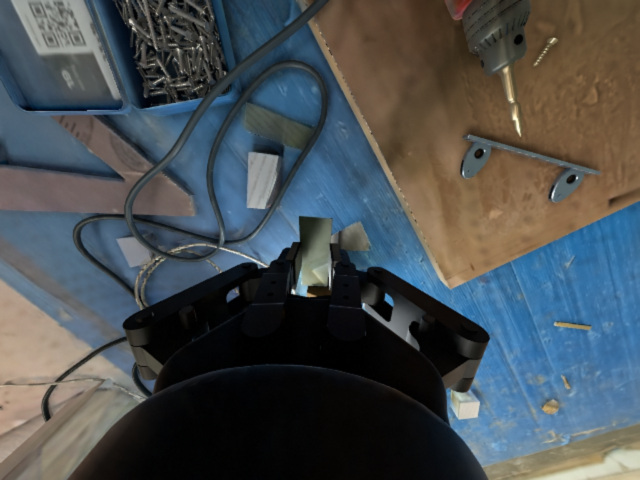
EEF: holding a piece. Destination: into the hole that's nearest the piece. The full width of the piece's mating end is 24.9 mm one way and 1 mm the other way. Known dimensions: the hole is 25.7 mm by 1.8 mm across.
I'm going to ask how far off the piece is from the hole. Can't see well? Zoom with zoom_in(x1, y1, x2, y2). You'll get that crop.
zoom_in(240, 190, 370, 320)
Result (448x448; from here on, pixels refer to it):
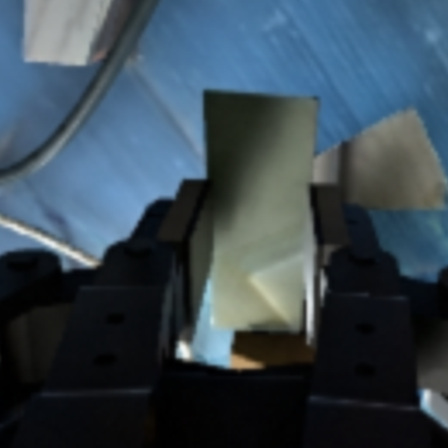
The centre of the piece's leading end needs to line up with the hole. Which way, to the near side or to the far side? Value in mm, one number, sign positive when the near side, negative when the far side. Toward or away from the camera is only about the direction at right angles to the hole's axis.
-3.1
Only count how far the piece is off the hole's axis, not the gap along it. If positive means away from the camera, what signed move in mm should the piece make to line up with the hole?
+3.1 mm
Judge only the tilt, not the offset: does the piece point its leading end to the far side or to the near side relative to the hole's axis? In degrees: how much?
Far side, 11.9°
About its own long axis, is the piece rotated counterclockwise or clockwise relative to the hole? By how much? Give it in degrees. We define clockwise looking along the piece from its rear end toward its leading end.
Clockwise, 1.1°
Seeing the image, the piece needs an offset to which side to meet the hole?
The right
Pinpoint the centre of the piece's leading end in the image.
(256, 331)
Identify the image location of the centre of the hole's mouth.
(297, 333)
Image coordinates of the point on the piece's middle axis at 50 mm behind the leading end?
(259, 173)
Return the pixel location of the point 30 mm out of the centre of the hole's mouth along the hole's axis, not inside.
(301, 233)
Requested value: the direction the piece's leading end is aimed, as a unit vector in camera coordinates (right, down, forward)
[-0.03, 0.85, 0.52]
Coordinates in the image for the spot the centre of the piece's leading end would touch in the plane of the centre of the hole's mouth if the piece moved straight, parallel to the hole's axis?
(256, 338)
